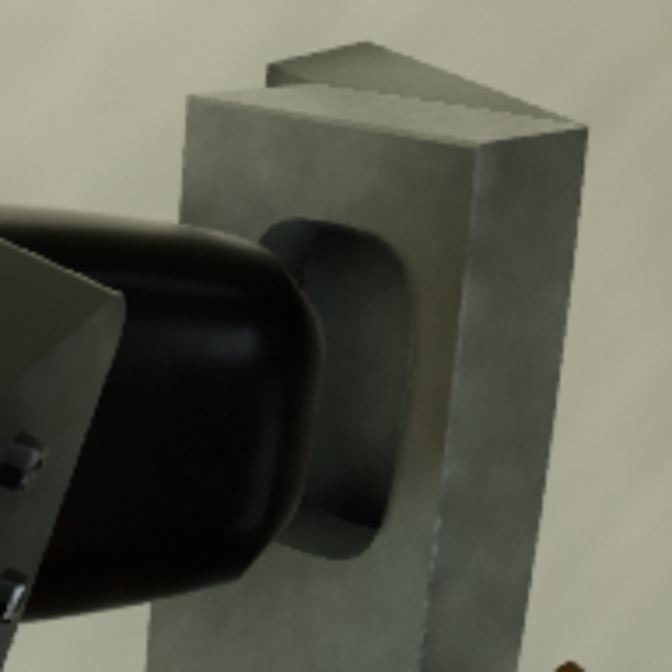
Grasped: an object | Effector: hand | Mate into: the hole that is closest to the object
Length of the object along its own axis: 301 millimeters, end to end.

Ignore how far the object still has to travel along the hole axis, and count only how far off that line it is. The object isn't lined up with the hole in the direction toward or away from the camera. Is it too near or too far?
Too near

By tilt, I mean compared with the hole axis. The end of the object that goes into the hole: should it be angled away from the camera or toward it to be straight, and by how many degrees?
Away from the camera, 17°

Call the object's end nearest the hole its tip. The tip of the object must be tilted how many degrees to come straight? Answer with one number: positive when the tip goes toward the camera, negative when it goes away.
-17°

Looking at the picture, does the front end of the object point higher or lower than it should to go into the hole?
lower

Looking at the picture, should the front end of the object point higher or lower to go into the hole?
higher
